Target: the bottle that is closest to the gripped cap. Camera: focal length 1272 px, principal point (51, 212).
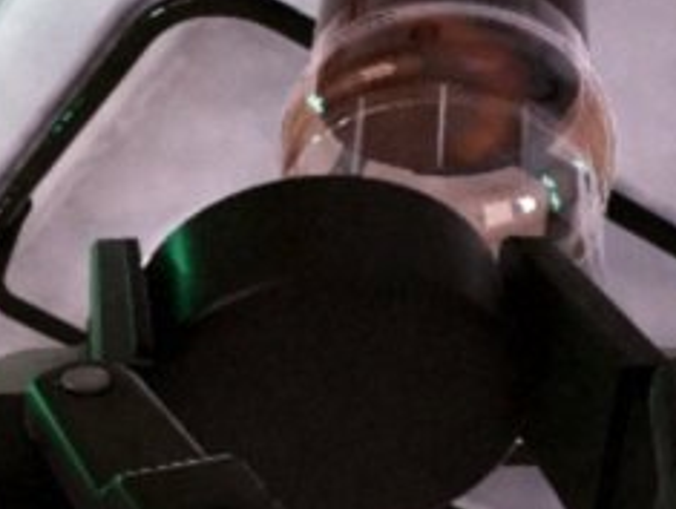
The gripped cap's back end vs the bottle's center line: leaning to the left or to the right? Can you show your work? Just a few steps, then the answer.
Leading end at (312, 317)
10 mm back along its center line: (321, 370)
If it were straight, that would be at (304, 376)
The difference has a component of 16.2 px to the right
At about 7.81 px/mm, that's 16.2 / 7.81 = 2.1 mm
Its back end leans asin(2.1 / 10) = 12° that way, so its leading end points to the left
So: right
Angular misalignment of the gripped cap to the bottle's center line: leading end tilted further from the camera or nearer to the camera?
further
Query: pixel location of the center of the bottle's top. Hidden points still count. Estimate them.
(434, 273)
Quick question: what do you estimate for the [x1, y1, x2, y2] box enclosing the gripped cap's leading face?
[128, 172, 501, 437]
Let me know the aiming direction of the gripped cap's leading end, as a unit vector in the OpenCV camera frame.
[0.04, -0.64, 0.77]
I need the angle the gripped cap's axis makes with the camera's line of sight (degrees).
45
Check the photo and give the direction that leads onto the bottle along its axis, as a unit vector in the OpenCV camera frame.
[0.23, -0.73, 0.64]
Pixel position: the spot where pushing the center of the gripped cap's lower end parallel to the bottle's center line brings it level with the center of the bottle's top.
(320, 258)
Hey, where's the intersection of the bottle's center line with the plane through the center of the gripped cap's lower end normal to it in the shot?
(430, 334)
